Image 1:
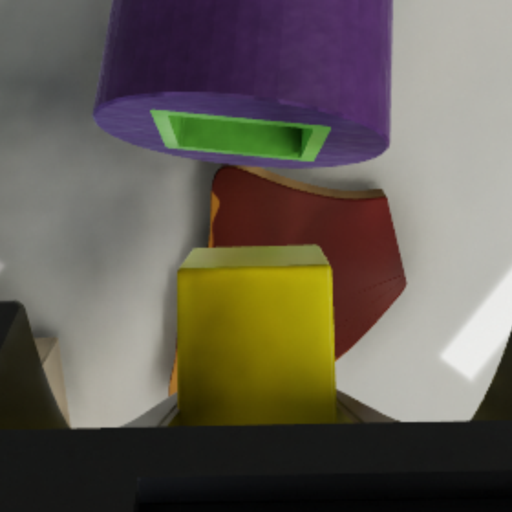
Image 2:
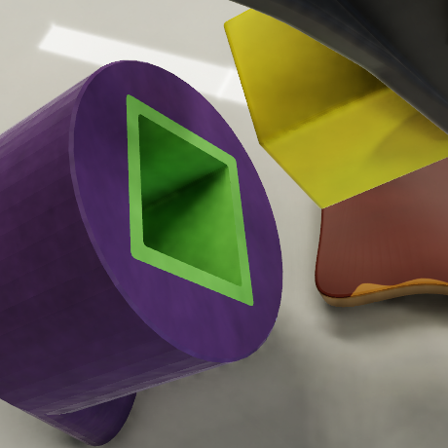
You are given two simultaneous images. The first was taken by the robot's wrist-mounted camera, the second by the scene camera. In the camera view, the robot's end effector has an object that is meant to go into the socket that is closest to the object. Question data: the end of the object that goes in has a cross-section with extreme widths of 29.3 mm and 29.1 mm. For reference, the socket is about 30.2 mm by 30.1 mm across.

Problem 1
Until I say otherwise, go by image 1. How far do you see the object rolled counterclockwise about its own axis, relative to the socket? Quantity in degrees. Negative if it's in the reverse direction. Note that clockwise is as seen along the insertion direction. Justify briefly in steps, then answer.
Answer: Across its leading end, its midline runs from (184, 257) to (325, 253)
Matched to the socket, that would run from (184, 257) to (324, 253)
So it's rolled about 2° counterclockwise
Answer: 2
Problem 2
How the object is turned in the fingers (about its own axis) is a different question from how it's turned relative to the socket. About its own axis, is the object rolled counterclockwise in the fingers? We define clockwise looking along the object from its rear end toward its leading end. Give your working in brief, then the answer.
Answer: Across its leading end, its midline runs from (184, 257) to (325, 253)
Square in the fingers, that would run from (184, 257) to (324, 253)
So it's rolled about 2° counterclockwise
Answer: yes
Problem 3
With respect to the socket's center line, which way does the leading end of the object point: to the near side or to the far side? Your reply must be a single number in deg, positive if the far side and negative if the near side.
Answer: -12
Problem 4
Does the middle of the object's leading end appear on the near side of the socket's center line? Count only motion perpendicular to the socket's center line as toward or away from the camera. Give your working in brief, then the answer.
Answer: Image 1: leading end at (254, 255), socket at (240, 138)
Image 2: leading end at (271, 118), socket at (190, 200)
Let g be the gap along the axis, d the offset away from image 1's camera, and s the offset to the right in image 1
s ≈ 5.5 mm
In image 1 it looks 23.4 mm out along the axis: 0.98 g + 0.22 d = 23.4
In image 2 it looks -7.4 mm across the axis (down is positive): 0.58 d - 0.82 s = -7.4
Solving: g = 25.0 mm, d = -5.0 mm
Answer: yes
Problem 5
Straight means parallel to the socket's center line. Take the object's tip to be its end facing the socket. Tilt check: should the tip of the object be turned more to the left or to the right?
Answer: right
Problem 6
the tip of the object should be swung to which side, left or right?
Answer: right
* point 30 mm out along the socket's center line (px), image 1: (226, 278)
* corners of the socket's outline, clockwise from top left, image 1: (167, 115), (313, 129), (300, 157), (178, 146)
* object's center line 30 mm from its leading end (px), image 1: (259, 411)
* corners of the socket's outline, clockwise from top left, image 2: (137, 112), (228, 165), (242, 287), (143, 245)
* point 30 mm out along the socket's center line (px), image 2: (312, 142)
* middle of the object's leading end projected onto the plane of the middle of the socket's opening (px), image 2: (172, 169)
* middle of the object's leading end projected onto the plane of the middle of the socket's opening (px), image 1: (265, 135)
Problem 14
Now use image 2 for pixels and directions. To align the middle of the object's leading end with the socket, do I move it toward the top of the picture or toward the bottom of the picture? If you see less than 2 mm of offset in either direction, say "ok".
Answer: down
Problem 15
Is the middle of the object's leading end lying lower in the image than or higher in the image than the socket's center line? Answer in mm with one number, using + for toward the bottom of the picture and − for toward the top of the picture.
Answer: -7.5
